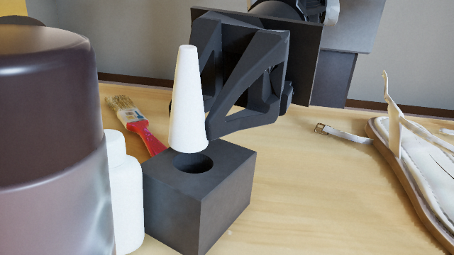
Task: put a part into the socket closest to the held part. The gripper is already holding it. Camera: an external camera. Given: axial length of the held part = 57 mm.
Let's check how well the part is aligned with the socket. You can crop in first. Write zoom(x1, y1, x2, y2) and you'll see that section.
zoom(80, 30, 280, 230)
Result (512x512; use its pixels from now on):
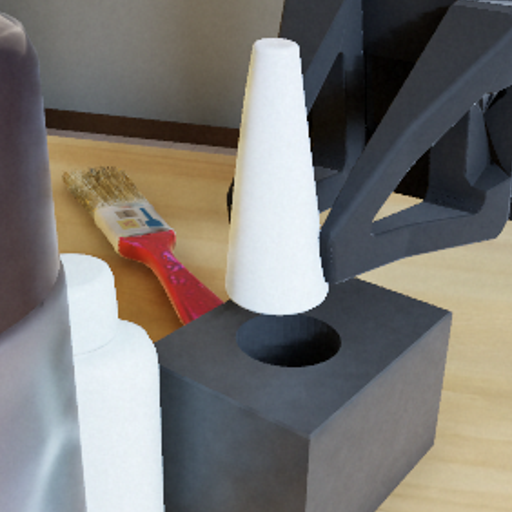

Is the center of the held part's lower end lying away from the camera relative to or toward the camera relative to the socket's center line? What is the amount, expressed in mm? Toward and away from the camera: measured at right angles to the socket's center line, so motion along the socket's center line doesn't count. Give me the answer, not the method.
5.2 mm away

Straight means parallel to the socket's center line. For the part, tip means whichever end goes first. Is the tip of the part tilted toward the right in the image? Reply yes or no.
yes

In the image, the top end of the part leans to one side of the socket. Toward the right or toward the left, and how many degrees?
Toward the left, 1.9°

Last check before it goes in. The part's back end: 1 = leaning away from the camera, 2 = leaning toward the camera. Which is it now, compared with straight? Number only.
2

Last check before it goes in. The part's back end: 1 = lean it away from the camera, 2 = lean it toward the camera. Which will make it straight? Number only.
1
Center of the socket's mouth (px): [288, 338]
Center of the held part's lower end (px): [276, 289]
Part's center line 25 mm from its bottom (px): [276, 190]
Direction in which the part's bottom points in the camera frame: [-0.06, 0.87, 0.49]
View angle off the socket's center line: 58.0°
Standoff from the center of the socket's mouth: 9.8 mm
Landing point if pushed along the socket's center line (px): [275, 326]
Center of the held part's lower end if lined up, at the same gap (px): [290, 301]
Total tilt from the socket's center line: 4.0°
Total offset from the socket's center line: 6.0 mm
